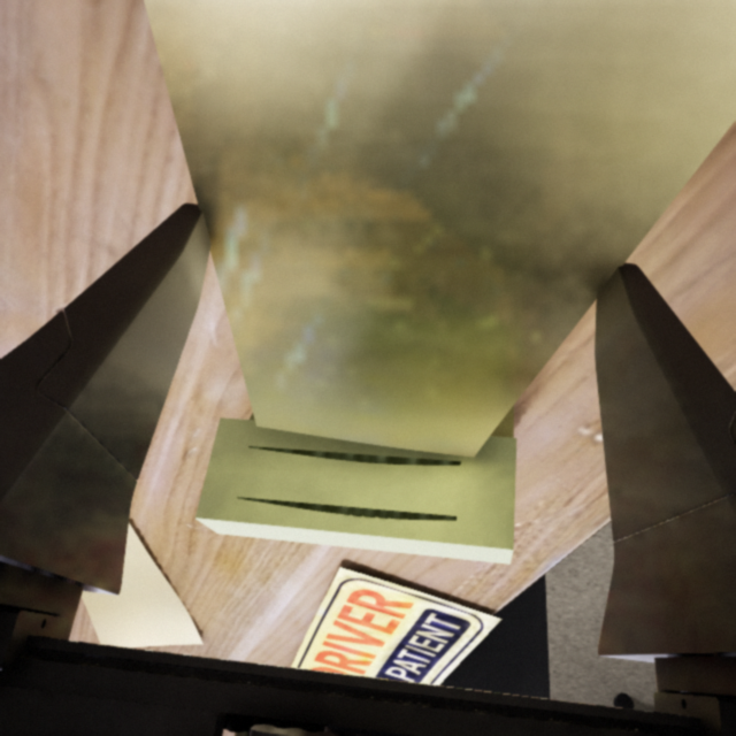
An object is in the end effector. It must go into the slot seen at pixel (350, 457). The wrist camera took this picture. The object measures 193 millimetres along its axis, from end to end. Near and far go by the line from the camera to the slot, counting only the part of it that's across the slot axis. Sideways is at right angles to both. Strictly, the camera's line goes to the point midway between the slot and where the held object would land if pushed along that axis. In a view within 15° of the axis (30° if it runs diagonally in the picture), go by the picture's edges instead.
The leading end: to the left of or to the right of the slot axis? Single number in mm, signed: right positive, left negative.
7.3
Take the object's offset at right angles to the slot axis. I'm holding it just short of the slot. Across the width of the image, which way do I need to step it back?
To the left.
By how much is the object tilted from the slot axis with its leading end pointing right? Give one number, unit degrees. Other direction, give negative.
-10
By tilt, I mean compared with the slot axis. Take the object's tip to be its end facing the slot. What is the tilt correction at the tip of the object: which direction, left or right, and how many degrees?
Right, 10°
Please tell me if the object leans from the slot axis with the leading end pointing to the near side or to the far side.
Far side
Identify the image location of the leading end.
[365, 442]
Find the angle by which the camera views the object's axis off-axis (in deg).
18
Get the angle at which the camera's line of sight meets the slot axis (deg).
22
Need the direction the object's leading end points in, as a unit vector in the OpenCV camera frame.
[-0.07, 0.41, 0.91]
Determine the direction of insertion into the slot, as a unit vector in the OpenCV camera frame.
[0.15, 0.46, 0.88]
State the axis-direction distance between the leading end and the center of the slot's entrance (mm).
10.4
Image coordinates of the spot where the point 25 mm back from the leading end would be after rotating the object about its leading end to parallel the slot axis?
[354, 415]
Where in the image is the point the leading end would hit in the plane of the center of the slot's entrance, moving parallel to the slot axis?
[369, 452]
